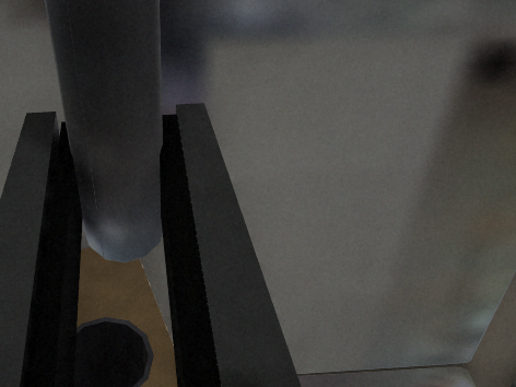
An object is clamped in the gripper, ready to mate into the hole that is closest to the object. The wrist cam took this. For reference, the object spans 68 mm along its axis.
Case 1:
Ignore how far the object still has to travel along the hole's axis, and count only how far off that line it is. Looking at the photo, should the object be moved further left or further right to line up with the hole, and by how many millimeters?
Further left, 5 mm
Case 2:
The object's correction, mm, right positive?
-5 mm
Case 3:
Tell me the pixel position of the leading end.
[125, 233]
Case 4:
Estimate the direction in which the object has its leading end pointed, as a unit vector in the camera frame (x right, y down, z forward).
[0.01, 0.73, 0.68]
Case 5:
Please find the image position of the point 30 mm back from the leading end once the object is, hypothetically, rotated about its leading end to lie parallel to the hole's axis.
[112, 56]
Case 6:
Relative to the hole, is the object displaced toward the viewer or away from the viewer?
Toward the viewer
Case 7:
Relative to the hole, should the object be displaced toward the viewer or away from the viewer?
Away from the viewer
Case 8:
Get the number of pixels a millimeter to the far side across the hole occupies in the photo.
4.8
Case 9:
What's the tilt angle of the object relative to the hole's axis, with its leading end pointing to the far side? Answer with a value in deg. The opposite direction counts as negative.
8
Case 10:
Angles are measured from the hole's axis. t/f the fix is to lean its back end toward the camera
false
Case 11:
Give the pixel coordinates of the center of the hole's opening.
[104, 358]
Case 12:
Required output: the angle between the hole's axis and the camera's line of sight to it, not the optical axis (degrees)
34 deg
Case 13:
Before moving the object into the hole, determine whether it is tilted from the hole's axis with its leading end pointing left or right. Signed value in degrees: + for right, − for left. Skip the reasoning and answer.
1
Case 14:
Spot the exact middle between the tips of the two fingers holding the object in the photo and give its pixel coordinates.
[119, 149]
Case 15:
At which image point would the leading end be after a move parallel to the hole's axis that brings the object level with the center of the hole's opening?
[135, 366]
